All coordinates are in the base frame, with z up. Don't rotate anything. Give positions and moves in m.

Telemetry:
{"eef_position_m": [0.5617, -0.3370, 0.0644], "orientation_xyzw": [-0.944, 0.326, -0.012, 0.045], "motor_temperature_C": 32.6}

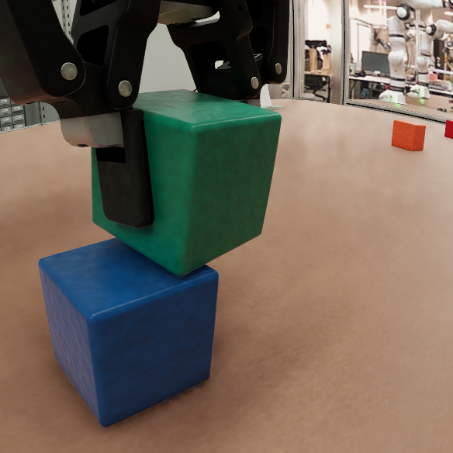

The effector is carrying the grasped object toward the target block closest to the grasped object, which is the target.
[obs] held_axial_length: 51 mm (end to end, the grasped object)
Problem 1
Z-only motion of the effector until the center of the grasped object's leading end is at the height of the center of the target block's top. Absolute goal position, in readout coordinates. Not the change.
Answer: [0.5617, -0.3370, 0.0602]
